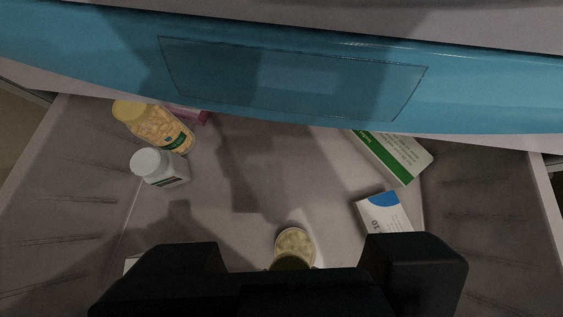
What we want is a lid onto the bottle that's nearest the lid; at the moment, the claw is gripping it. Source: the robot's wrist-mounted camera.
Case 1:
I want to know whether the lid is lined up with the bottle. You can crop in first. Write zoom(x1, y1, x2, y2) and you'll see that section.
zoom(250, 197, 370, 317)
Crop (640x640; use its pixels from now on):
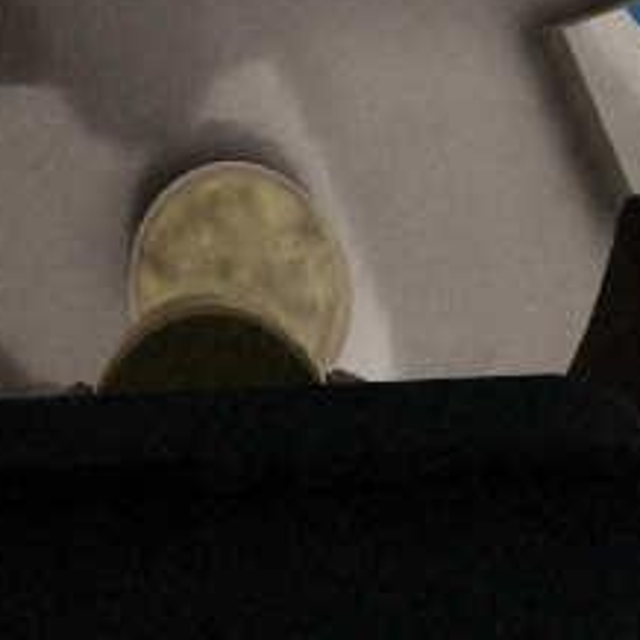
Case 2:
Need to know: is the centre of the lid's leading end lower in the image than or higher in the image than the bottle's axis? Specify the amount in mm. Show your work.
Leading end at x=210, y=425, bottle at x=253, y=319
Gap along the axis ≈ 28.8 mm
Pushed straight on, it lands at x=201, y=368
Its miss has a component of 48.7 px down in the image
Scale that way ≈ 6.08 px/mm
Offset = 48.7 / 6.08 = 8.0 mm
Final answer: lower, 8.0 mm
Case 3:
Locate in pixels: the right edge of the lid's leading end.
x=330, y=425
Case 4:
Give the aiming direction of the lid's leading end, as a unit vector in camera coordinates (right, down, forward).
[0.01, 0.30, 0.95]
